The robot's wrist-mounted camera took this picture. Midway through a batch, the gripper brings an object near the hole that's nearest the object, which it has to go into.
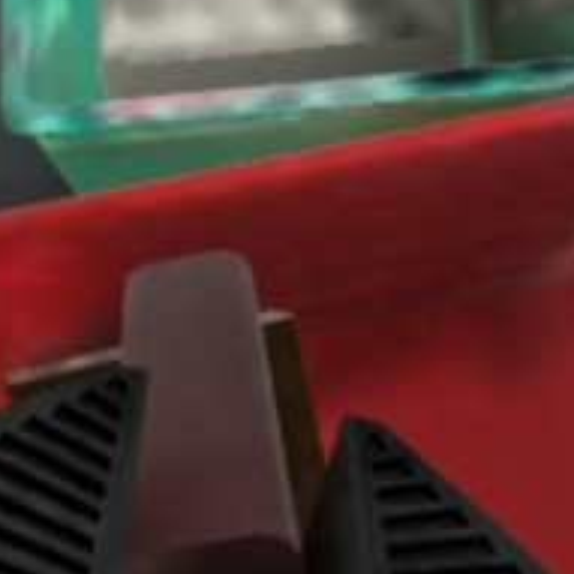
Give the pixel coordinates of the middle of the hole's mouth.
[214, 452]
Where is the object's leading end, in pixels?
[192, 306]
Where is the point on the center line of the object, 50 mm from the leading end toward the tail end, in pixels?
[199, 413]
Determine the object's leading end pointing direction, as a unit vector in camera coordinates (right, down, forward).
[0.03, -0.34, 0.94]
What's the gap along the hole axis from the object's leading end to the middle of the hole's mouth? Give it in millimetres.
Can't tell exactly when looking along the axis: probably 0 to 27 mm. A side view would help.
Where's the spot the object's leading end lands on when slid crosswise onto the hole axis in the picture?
[219, 456]
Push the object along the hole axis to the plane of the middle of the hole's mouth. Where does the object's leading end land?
[188, 305]
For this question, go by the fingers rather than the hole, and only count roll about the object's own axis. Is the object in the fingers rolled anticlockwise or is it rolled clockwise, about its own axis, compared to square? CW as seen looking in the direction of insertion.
anticlockwise
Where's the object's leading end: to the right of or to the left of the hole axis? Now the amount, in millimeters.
left, 4 mm
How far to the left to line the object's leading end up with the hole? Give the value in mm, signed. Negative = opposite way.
-4
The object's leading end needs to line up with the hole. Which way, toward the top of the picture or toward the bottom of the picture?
down
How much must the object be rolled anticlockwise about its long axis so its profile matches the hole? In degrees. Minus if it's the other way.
+1
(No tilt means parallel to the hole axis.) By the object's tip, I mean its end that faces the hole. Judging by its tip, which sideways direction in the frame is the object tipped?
Right
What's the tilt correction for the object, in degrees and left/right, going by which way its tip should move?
7° left
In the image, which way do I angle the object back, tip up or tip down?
Tip down
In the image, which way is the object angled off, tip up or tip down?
Tip up
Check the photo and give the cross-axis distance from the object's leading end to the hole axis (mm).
24 mm
